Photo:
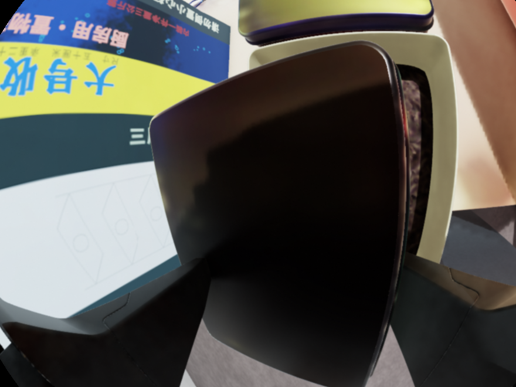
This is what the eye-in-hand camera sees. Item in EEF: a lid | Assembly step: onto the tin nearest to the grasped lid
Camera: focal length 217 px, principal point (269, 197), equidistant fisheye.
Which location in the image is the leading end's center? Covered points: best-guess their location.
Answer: (267, 259)
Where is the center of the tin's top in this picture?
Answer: (346, 178)
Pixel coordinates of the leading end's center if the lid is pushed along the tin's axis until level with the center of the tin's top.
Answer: (290, 237)
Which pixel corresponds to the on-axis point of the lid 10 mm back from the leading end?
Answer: (251, 274)
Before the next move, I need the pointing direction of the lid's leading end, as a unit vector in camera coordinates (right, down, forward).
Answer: [0.53, -0.28, 0.80]
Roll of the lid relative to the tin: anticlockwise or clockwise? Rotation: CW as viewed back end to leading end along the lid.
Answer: anticlockwise
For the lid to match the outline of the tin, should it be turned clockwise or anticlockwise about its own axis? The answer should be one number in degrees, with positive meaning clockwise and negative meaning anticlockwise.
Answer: +5
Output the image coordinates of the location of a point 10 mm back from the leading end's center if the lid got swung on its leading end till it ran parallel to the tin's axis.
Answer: (253, 272)
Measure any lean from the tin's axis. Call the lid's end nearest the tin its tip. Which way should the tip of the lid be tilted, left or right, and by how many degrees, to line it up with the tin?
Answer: Left, 4 degrees
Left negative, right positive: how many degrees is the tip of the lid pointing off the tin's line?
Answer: 4°
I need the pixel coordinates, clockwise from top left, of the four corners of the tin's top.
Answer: (246, 49), (447, 34), (420, 317), (253, 283)
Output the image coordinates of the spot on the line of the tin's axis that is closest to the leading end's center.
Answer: (335, 189)
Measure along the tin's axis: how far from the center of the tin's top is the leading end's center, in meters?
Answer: Can't tell exactly when looking along the axis: probably 0.014 to 0.025 m. A side view would help.
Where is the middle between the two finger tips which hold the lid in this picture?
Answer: (287, 265)
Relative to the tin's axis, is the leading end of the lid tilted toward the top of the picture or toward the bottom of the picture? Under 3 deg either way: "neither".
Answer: up
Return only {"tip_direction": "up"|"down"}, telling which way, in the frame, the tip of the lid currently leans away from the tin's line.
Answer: {"tip_direction": "up"}
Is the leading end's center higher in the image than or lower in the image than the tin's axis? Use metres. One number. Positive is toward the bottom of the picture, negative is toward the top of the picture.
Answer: +0.029
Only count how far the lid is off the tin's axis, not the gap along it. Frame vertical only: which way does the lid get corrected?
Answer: Toward the top
